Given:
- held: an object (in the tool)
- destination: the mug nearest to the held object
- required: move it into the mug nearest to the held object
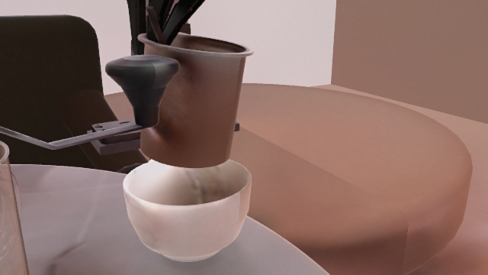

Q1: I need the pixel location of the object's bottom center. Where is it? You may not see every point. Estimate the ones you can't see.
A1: [186, 149]

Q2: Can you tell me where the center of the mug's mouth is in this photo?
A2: [188, 177]

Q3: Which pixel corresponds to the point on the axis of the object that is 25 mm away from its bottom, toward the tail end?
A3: [189, 119]

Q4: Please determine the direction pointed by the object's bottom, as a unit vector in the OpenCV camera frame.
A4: [-0.14, 0.93, 0.33]

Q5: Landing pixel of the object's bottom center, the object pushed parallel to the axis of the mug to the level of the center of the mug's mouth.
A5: [187, 175]

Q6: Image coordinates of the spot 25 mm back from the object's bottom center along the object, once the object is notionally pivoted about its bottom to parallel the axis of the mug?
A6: [184, 119]

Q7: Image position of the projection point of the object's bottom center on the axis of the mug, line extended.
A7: [187, 151]

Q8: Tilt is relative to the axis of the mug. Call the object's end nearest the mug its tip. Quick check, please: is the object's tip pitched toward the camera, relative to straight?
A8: No

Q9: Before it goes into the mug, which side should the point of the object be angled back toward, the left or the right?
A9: It should be angled back toward the right.

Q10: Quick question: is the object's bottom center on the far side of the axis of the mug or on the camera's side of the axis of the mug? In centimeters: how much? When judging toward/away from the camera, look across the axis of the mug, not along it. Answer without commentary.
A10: 0.42 cm to the far side

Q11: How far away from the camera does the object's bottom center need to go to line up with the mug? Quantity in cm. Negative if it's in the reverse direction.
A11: -0.42
